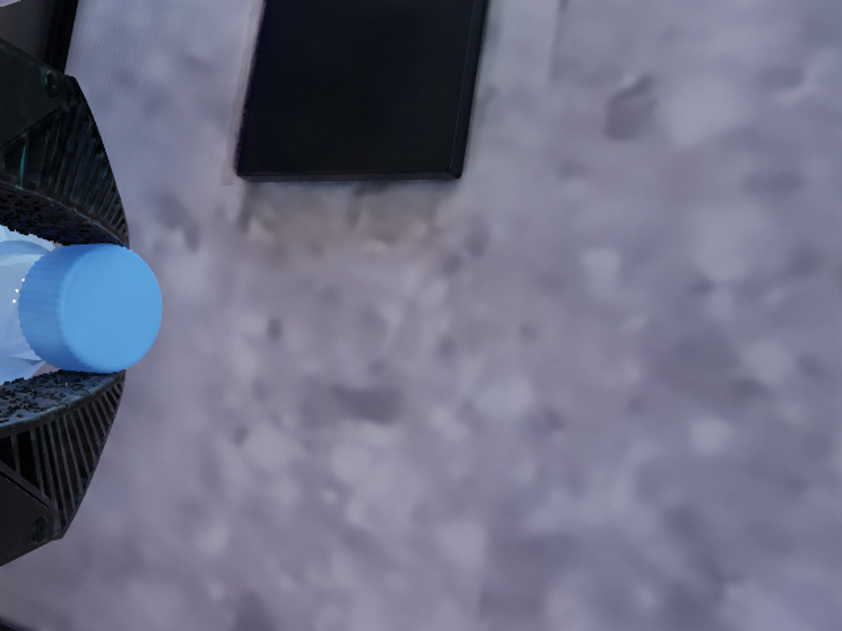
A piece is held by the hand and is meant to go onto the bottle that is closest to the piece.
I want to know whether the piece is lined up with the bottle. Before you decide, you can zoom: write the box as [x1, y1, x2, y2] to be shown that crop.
[0, 240, 200, 440]
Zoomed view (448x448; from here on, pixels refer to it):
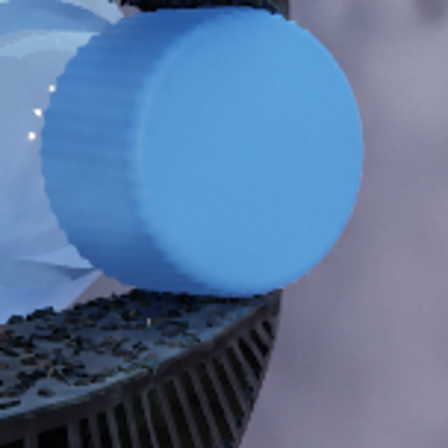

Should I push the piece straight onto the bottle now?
No. Swing the piece's back end 4° down in the image and 3° toward the camera, pivoting on its leading end. Move the piece 0.08 cm down in the image and 0.51 cm toward the camera. Then guide it straight on.
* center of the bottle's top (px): (96, 150)
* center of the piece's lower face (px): (169, 151)
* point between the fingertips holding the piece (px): (233, 152)
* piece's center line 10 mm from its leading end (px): (233, 152)
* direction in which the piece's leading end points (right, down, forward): [-0.88, -0.02, 0.47]

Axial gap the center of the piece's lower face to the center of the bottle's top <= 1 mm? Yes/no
no
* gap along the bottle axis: 0.50 cm
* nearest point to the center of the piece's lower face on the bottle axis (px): (124, 154)
